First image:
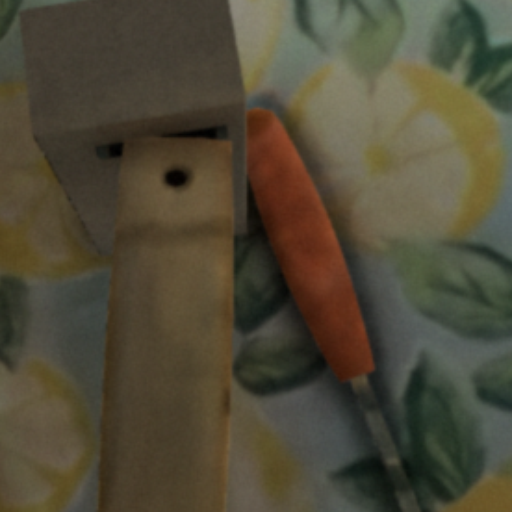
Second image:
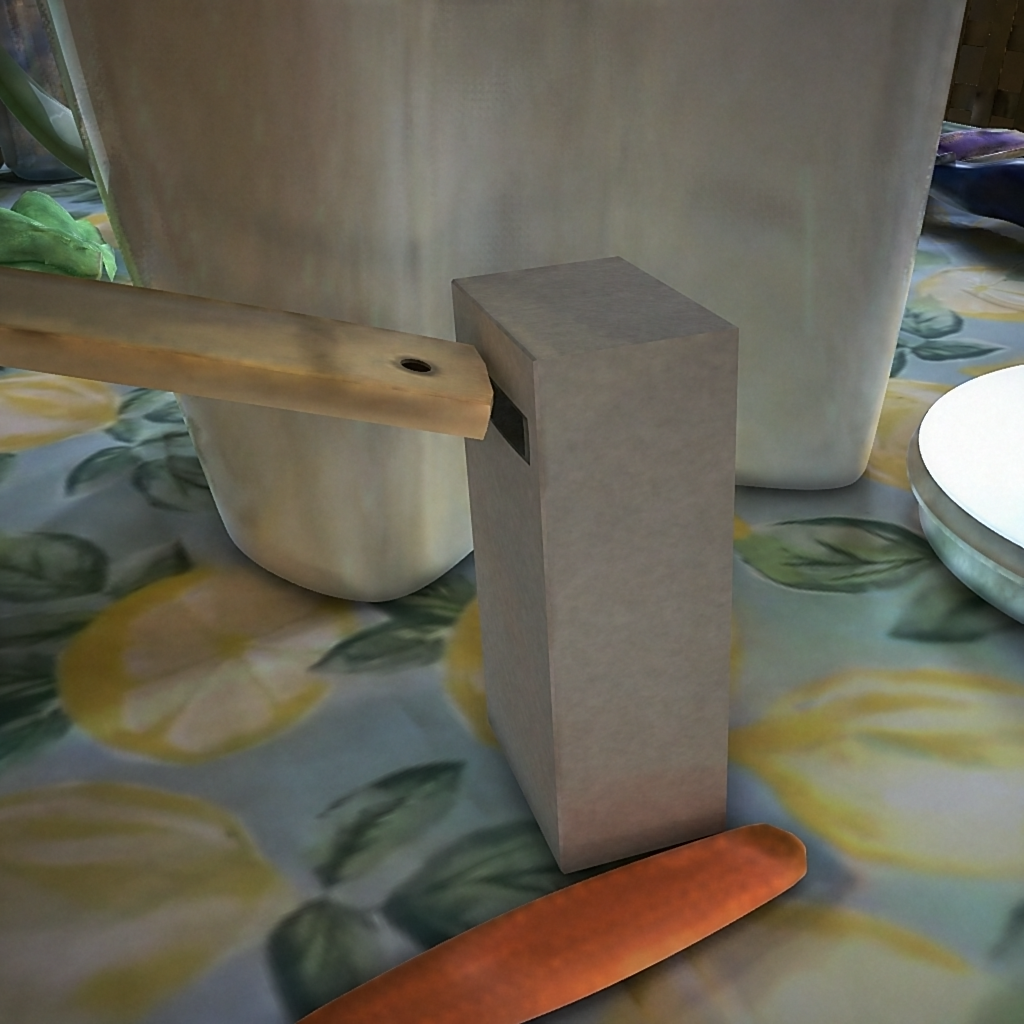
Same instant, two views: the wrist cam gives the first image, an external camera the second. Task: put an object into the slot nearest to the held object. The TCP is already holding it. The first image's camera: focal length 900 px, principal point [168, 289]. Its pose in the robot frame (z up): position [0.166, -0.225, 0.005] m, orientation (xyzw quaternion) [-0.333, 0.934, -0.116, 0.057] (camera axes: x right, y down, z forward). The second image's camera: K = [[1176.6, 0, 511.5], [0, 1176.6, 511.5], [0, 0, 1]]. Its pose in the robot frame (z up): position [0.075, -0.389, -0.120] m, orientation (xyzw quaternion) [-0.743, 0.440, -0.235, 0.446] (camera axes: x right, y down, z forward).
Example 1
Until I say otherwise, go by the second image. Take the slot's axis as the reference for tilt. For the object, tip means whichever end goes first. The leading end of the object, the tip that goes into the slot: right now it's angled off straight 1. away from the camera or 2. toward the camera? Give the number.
2
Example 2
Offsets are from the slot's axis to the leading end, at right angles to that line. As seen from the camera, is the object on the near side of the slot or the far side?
near
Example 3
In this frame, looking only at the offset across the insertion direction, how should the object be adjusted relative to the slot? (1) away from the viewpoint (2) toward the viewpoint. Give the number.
1
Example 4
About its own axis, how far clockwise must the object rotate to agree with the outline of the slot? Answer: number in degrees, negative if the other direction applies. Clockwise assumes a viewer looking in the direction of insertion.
-4.9
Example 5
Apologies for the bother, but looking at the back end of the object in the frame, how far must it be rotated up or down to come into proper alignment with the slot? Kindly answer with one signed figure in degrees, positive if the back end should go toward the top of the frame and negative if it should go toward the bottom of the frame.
-18.2°
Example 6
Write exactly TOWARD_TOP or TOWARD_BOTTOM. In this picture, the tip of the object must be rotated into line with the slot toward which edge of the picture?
TOWARD_TOP
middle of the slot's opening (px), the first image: [162, 143]
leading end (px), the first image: [176, 143]
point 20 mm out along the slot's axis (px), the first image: [173, 218]
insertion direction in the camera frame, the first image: [-0.14, -0.96, 0.26]
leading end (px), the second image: [487, 393]
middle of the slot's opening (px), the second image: [500, 410]
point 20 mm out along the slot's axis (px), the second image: [385, 429]
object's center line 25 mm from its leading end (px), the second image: [337, 368]
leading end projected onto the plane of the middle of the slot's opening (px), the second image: [504, 390]
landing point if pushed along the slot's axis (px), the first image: [174, 132]
